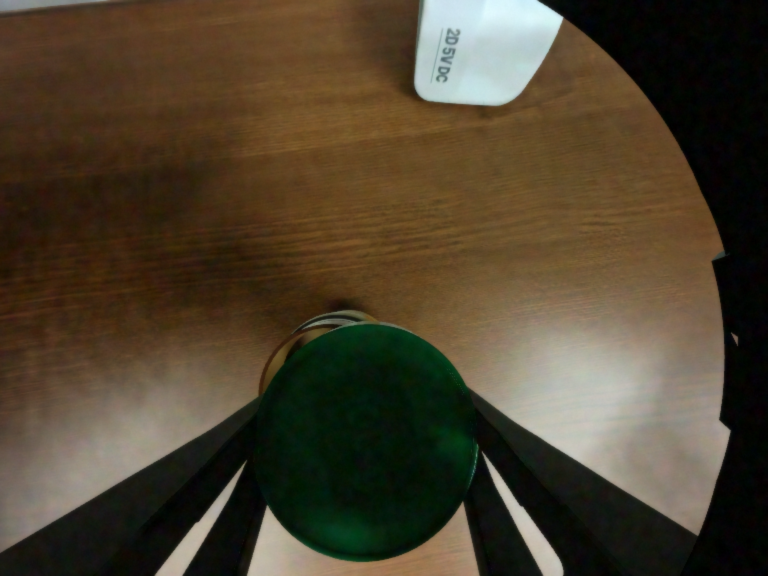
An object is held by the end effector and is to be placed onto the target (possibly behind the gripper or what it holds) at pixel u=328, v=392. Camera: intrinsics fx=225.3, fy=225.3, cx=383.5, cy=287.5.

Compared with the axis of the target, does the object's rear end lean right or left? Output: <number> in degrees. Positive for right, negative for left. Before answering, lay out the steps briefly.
Leading end at (369, 408)
20 mm back along its center line: (367, 439)
If it were straight, that would be at (367, 441)
The difference has a component of 0.2 px right
At about 3.4 px/mm, that's 0.2 / 3.4 = 0.1 mm
Its rear end leans asin(0.1 / 20) = 0° that way
=> 0
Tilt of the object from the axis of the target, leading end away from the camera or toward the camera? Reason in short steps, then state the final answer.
Leading end at (369, 408)
20 mm back along its center line: (367, 439)
If it were straight, that would be at (367, 441)
The difference has a component of 2.0 px toward the camera
At about 3.53 px/mm, that's 2.0 / 3.53 = 0.6 mm
Its rear end leans asin(0.6 / 20) = 2° that way, so its leading end points away from the camera
=> Away
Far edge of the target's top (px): (306, 462)
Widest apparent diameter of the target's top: 142 px
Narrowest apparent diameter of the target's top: 136 px
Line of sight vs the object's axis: 24°
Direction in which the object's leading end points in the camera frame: [-0.04, 0.08, 1.00]
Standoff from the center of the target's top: 11.1 mm
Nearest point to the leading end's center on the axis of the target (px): (321, 404)
